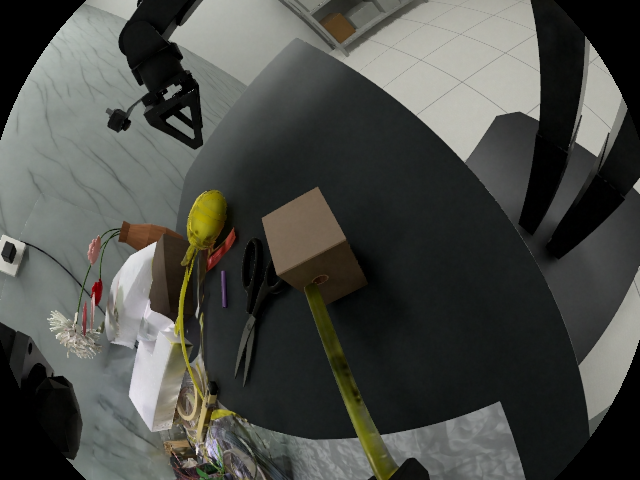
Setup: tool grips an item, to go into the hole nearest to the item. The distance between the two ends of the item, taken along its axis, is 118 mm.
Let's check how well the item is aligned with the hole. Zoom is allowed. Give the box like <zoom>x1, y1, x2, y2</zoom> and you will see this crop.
<zoom>250, 270, 350, 370</zoom>
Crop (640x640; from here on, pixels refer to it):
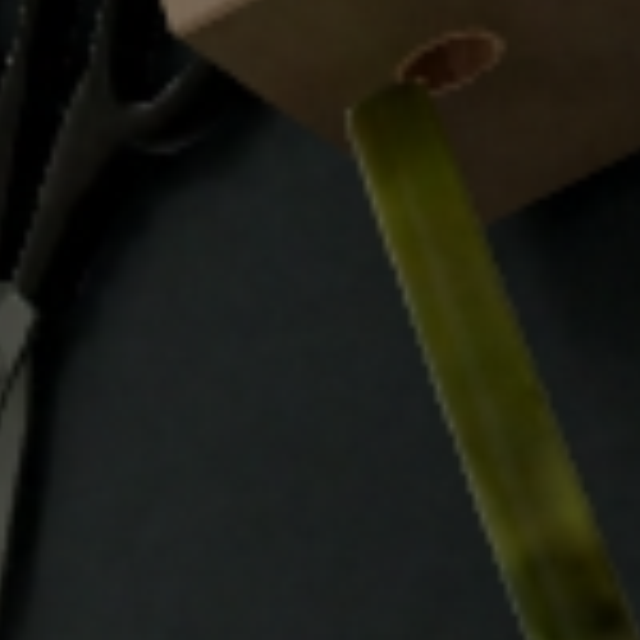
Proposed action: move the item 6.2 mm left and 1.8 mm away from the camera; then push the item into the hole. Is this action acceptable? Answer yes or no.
No. That move goes the wrong way. Swing the item's tail end 8 deg away from the camera, pivoting on its leading end. Move the item 6.2 mm right and 1.8 mm away from the camera. Then slide it straight in.
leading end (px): [384, 97]
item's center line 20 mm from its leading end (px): [460, 301]
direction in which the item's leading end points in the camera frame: [-0.31, -0.66, 0.68]
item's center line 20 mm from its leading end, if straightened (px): [466, 312]
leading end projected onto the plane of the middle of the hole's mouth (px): [377, 80]
